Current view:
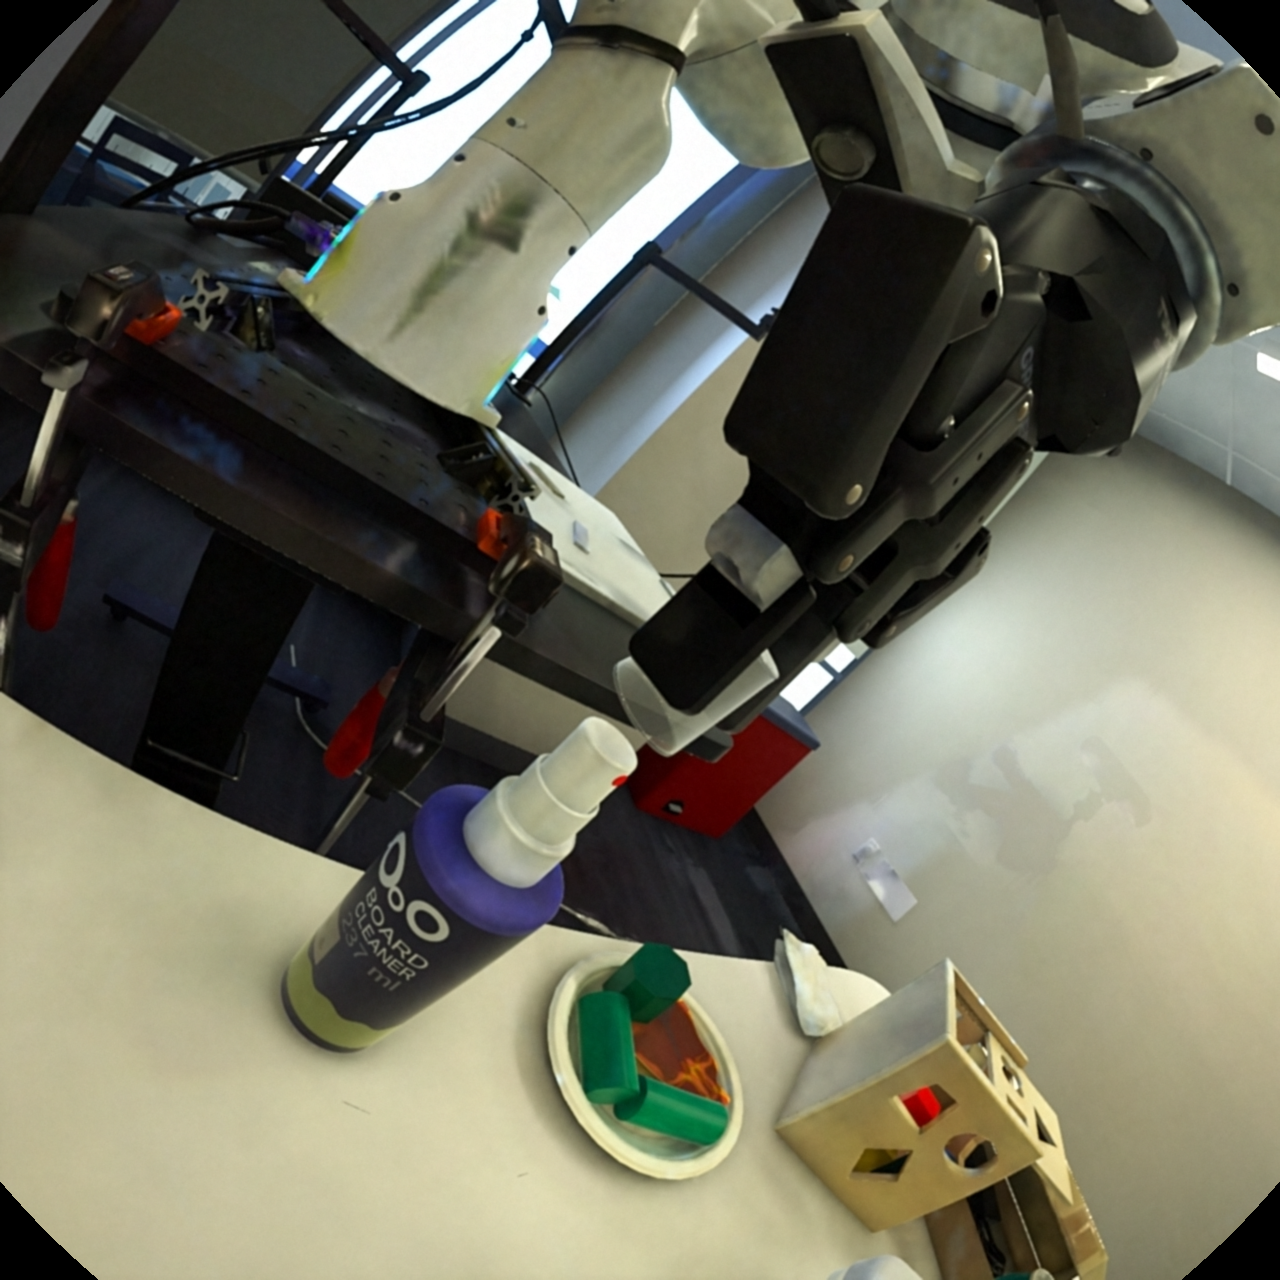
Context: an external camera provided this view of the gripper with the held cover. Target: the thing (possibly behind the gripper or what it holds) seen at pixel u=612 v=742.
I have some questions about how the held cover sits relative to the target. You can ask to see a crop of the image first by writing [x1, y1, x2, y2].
[540, 640, 700, 800]
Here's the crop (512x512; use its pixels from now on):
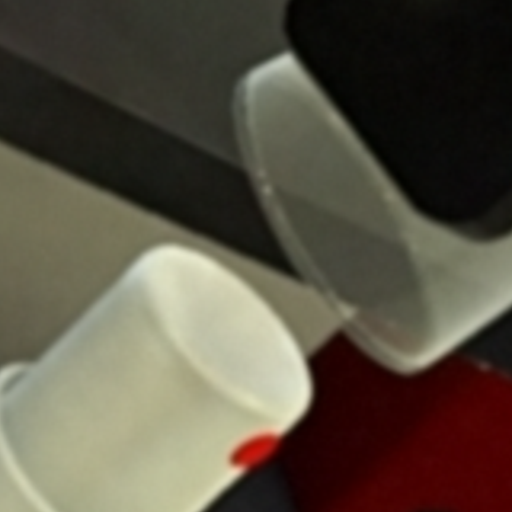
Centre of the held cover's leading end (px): x=336, y=220
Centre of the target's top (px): x=232, y=326
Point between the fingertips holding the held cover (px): x=450, y=166
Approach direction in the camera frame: [-0.67, 0.70, 0.26]
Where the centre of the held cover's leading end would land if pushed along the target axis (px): x=222, y=330
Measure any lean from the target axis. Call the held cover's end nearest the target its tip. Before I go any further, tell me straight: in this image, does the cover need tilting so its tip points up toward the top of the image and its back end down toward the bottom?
No
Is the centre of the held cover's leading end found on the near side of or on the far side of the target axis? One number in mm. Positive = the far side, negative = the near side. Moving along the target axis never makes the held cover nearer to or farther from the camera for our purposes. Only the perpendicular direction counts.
-2
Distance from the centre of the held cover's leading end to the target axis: 2 mm
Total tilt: 13°
